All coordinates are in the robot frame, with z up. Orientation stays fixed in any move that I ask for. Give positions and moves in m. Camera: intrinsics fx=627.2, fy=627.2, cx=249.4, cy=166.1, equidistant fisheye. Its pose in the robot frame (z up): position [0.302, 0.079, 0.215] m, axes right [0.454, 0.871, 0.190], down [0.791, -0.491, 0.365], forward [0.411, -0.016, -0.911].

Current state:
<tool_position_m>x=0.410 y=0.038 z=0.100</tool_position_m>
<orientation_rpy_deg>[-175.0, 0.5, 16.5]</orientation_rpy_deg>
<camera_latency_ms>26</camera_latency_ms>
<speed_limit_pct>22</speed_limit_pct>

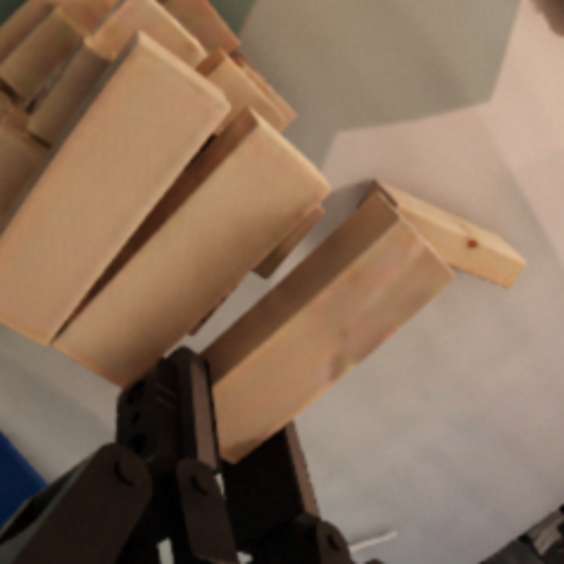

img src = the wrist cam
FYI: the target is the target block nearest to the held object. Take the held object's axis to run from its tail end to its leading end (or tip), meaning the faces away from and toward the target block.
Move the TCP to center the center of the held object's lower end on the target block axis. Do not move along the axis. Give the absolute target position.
x=0.383 y=0.022 z=0.100
